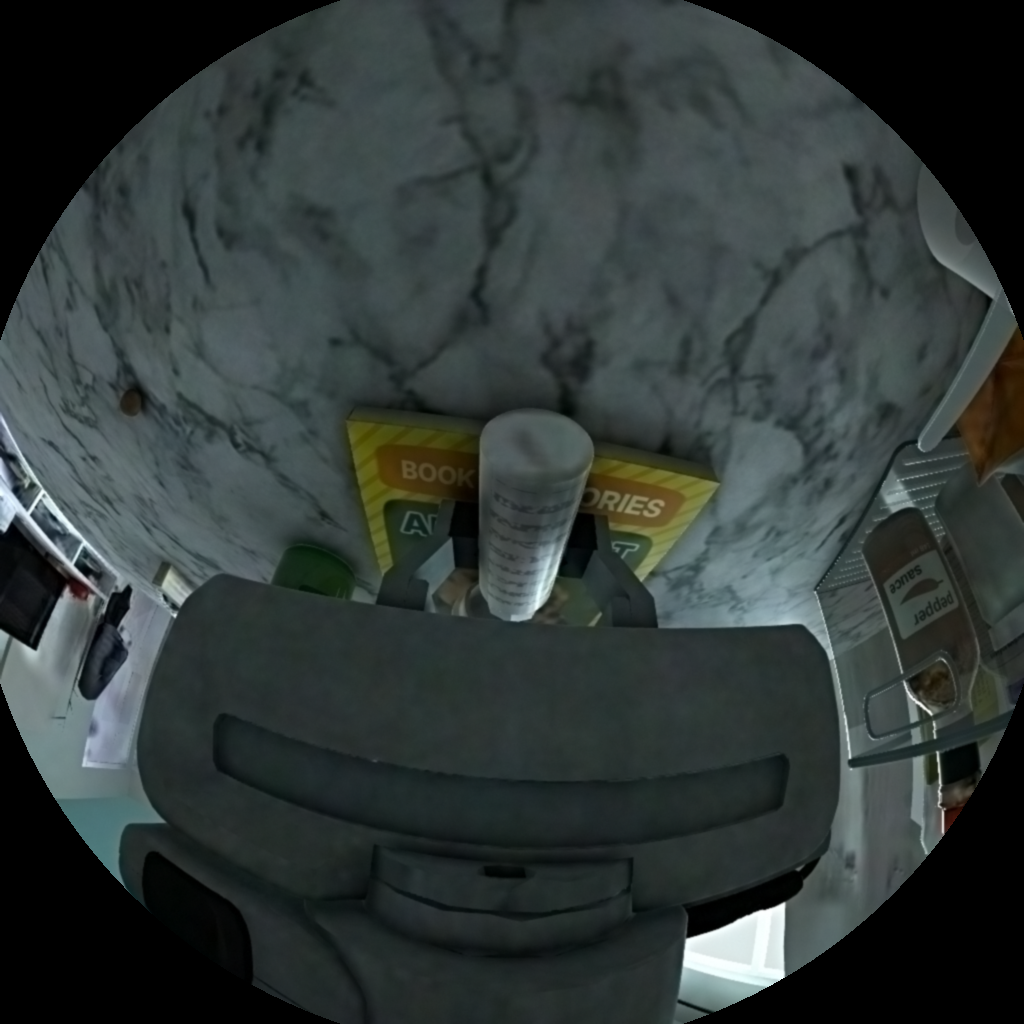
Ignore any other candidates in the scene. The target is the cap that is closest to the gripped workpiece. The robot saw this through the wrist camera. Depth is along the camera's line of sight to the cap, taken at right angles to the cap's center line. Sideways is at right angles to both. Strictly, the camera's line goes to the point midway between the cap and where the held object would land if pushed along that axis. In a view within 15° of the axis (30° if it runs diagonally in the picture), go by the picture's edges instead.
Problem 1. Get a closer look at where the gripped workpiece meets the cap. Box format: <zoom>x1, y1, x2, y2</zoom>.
<zoom>400, 430, 630, 660</zoom>
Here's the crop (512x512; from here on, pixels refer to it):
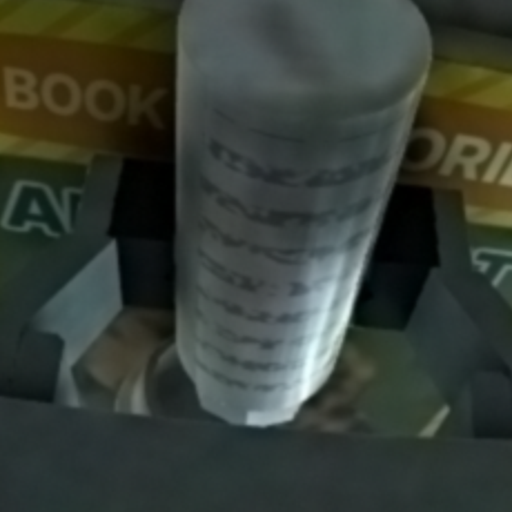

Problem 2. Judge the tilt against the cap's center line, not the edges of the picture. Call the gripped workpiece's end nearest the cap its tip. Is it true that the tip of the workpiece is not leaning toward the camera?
Yes

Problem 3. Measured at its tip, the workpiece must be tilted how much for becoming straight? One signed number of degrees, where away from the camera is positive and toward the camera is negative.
-8.3°

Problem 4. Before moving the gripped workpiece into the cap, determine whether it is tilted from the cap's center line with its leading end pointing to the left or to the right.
right

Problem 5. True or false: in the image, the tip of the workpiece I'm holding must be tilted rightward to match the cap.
False
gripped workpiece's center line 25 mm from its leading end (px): [263, 306]
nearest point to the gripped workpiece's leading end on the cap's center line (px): [230, 368]
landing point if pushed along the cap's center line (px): [235, 395]
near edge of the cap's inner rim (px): [179, 435]

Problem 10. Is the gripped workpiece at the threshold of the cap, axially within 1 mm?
no
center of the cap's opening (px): [214, 390]
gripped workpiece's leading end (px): [252, 373]
